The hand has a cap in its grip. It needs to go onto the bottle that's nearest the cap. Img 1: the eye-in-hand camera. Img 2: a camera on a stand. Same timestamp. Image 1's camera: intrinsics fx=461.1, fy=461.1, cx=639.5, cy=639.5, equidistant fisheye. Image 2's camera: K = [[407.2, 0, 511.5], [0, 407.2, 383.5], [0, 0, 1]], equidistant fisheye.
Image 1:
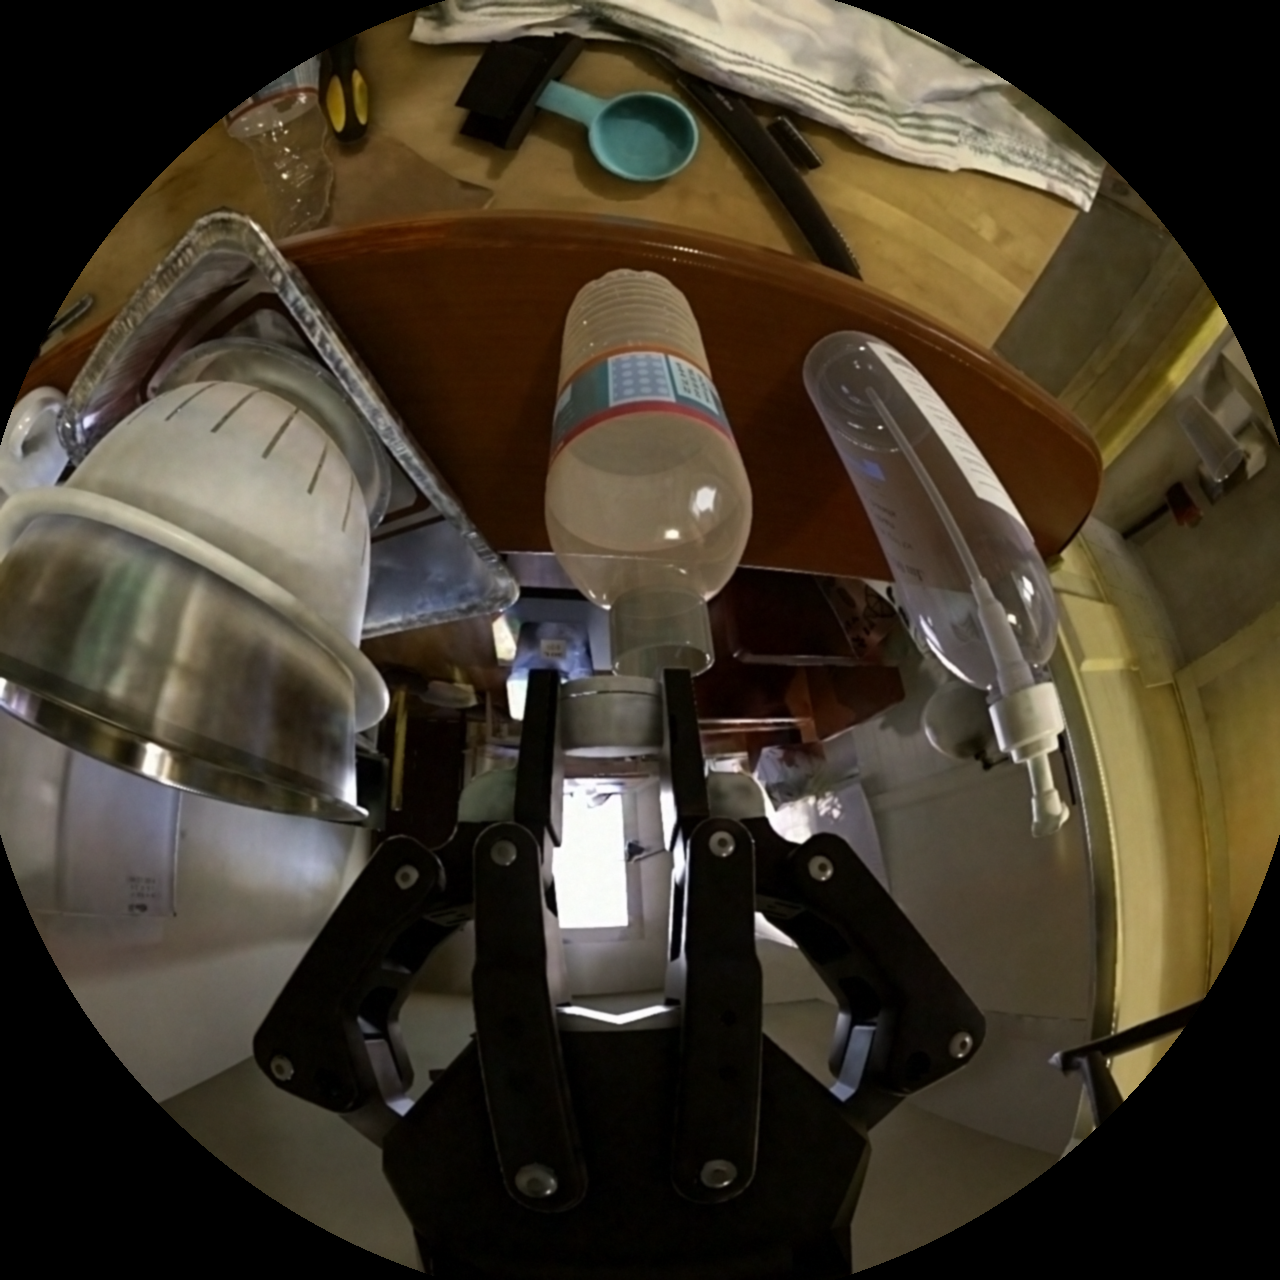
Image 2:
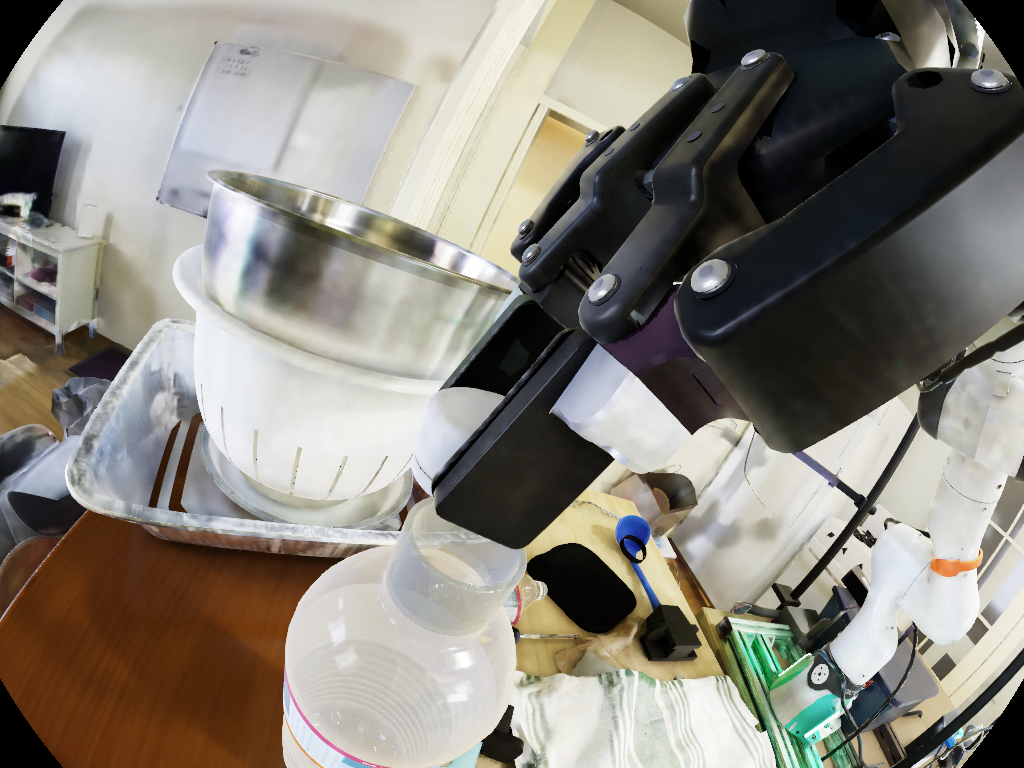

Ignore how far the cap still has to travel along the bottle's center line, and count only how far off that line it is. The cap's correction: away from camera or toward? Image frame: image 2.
Toward the camera.

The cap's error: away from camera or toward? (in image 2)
Away from the camera.

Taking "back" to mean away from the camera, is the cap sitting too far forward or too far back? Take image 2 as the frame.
too far back

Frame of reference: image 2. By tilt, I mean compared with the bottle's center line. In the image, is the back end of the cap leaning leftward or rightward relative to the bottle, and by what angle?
Leftward, 6°

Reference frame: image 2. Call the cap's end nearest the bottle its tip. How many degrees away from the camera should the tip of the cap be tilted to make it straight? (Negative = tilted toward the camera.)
-2°

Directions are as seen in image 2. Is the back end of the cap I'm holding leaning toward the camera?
Yes.

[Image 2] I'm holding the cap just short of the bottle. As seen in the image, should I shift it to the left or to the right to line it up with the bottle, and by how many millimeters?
To the right, 6 mm

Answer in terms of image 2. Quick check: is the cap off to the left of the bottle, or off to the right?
It's off to the left.

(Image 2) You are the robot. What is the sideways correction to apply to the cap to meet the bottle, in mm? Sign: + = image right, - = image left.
+6 mm
